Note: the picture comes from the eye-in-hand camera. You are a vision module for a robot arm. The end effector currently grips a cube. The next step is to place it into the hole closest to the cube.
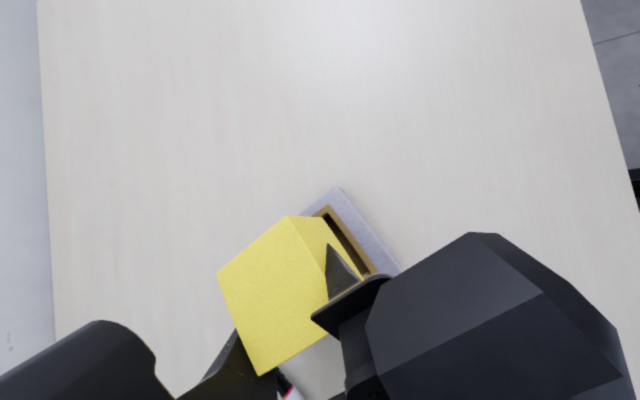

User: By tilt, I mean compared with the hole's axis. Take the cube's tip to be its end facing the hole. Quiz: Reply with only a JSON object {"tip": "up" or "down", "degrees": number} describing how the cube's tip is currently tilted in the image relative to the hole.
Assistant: {"tip": "down", "degrees": 3}
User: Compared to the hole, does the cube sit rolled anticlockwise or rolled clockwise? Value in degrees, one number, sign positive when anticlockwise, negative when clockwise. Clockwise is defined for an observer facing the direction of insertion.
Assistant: 0
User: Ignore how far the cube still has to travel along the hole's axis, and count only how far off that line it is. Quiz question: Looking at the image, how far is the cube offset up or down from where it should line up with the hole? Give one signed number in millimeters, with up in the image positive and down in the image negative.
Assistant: -2.8 mm
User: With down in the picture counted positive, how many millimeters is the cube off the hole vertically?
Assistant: 2.8 mm
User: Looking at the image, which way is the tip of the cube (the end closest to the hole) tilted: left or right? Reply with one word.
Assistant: right
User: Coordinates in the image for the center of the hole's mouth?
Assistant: (319, 263)
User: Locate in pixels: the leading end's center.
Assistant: (313, 271)
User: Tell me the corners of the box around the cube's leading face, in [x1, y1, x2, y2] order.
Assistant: [266, 216, 369, 327]
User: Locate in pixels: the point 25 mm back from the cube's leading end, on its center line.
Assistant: (300, 279)
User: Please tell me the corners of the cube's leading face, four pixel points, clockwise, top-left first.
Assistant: (266, 259), (322, 216), (369, 285), (303, 327)
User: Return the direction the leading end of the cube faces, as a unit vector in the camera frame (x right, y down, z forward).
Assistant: [0.33, 0.09, 0.94]
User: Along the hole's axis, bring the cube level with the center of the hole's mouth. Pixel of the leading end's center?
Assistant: (318, 266)
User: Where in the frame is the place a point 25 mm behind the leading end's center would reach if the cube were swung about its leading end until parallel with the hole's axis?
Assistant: (302, 281)
